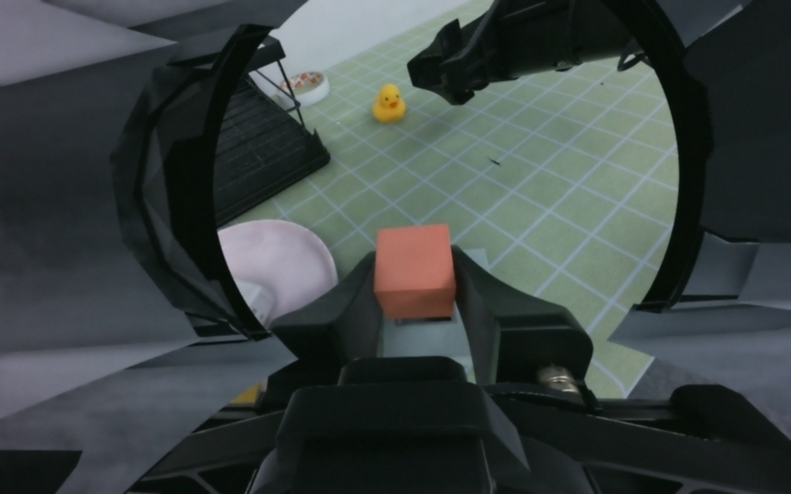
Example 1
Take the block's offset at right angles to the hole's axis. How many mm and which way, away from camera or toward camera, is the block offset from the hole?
6.1 mm toward the camera.

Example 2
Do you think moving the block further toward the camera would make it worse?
Yes

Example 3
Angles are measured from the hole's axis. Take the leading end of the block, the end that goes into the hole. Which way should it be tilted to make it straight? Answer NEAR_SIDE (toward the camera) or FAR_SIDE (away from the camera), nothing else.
FAR_SIDE

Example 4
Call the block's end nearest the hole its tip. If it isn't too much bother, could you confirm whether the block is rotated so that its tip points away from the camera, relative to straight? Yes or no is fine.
No

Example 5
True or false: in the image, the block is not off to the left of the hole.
False

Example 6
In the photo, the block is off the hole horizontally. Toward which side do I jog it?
The right side

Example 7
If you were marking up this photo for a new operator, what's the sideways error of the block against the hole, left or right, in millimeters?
Left, 3.0 mm
